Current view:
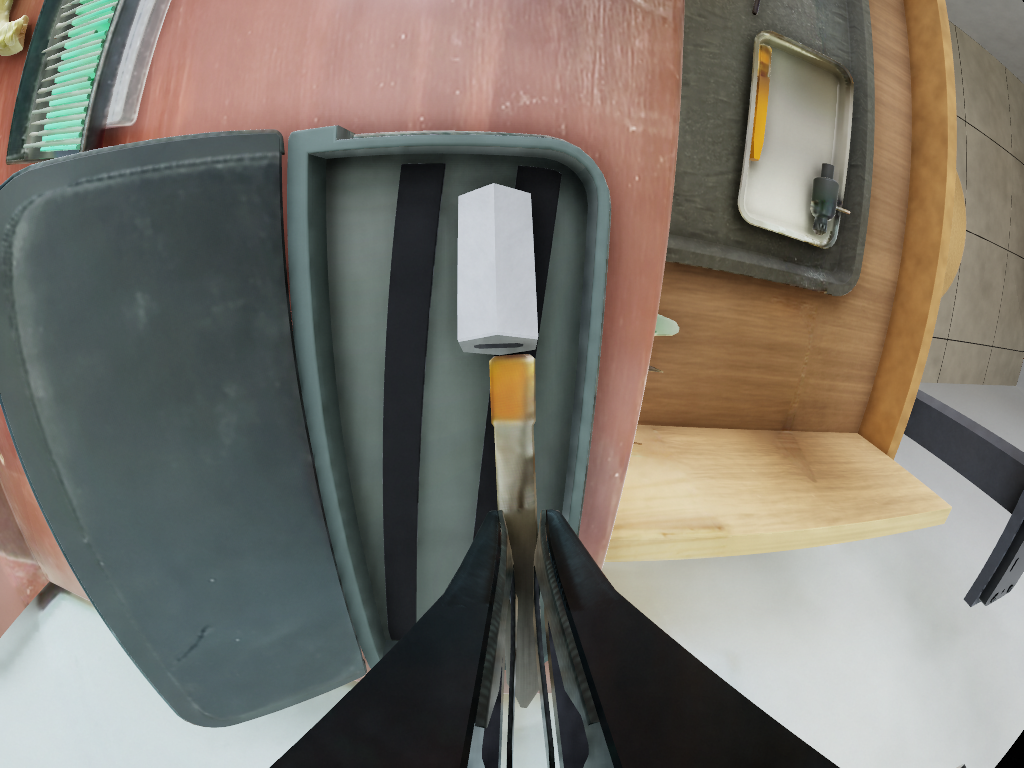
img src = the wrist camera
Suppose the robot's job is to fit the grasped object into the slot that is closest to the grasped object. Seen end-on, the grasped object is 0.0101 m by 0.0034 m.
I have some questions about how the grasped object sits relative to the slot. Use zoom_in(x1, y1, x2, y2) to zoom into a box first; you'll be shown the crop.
zoom_in(430, 280, 660, 510)
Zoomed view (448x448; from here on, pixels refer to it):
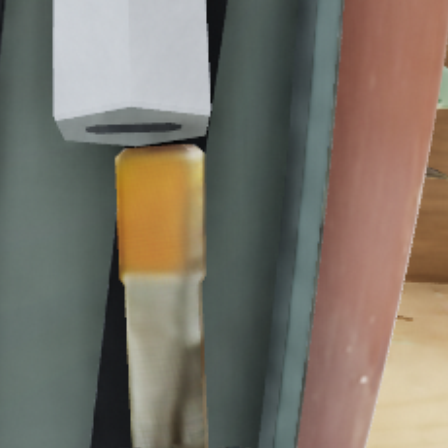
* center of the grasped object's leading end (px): (159, 147)

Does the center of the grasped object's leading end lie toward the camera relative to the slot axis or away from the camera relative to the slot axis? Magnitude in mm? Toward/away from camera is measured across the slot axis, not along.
0.5 mm away
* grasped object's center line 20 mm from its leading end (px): (166, 324)

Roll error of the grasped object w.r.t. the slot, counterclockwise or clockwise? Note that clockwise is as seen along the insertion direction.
counterclockwise

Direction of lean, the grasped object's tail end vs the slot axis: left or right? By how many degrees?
0.4° right

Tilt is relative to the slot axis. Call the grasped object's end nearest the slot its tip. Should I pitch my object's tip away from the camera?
Yes.

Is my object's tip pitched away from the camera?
No.

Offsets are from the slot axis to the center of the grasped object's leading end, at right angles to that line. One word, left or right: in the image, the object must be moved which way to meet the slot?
left
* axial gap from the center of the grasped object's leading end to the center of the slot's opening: 2.2 mm
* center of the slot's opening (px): (133, 128)
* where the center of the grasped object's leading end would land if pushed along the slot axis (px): (159, 128)

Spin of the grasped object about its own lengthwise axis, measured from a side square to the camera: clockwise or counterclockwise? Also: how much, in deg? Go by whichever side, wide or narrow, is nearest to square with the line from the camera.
15.4° counterclockwise
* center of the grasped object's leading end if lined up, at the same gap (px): (134, 147)
